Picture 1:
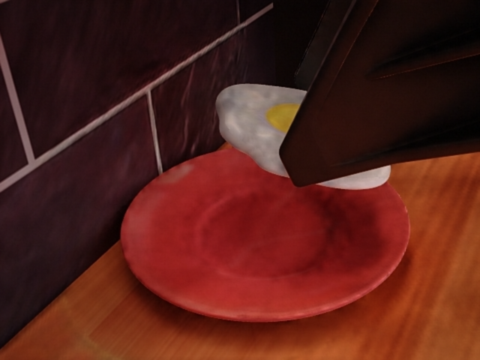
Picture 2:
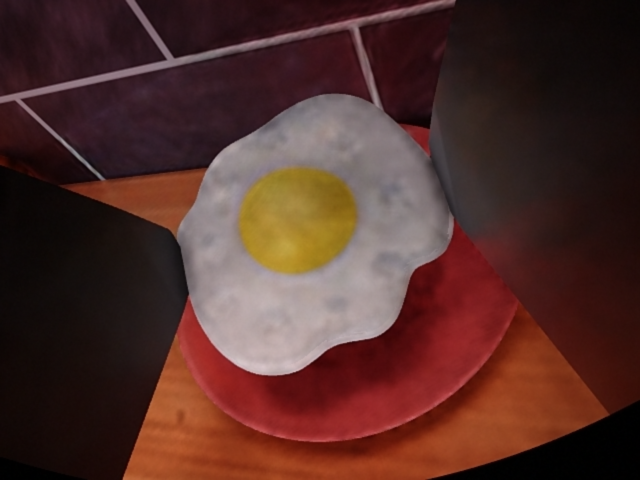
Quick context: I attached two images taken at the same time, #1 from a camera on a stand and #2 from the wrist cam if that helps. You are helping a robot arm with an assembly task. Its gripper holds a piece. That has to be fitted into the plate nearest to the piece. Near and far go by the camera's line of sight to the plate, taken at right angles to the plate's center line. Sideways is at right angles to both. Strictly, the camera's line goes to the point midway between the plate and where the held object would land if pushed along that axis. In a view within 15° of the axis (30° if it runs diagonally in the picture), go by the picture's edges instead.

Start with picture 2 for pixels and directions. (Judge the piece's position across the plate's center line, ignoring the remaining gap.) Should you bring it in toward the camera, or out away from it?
Out away from it

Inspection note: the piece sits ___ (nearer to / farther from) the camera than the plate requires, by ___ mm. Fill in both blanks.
Nearer to, 11.0 mm

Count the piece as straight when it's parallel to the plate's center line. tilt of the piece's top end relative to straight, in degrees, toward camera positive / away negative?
+17°
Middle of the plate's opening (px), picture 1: [265, 213]
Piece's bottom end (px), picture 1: [297, 139]
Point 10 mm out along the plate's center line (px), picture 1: [263, 188]
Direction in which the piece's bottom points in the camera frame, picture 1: [-0.22, 0.83, 0.51]
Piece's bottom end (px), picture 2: [306, 228]
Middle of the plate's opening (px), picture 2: [337, 254]
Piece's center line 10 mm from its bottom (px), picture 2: [294, 210]
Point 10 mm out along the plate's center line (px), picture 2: [325, 233]
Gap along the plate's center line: 28.4 mm
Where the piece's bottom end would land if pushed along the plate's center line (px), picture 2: [345, 289]
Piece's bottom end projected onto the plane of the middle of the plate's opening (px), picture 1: [299, 214]
